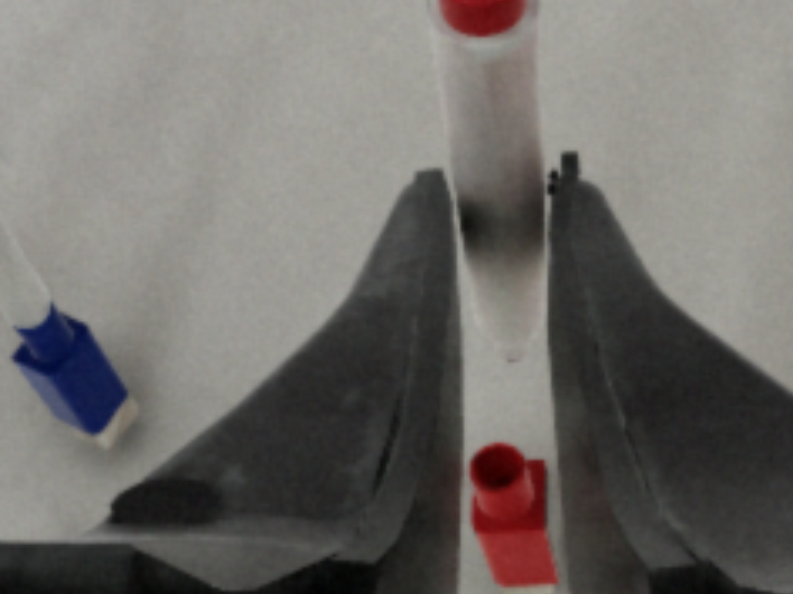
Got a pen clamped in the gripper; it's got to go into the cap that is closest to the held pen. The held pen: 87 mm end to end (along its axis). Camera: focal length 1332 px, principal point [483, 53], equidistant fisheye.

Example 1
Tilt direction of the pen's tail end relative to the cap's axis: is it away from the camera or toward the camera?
Toward
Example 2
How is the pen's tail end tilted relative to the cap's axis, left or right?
Right
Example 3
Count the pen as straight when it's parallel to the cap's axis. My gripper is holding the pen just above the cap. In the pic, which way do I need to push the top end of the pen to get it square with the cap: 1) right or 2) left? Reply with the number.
2
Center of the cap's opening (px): [497, 467]
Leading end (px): [513, 354]
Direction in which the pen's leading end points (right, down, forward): [0.05, 0.56, 0.83]
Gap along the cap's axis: 30.0 mm
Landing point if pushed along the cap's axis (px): [538, 456]
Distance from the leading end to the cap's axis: 6.6 mm
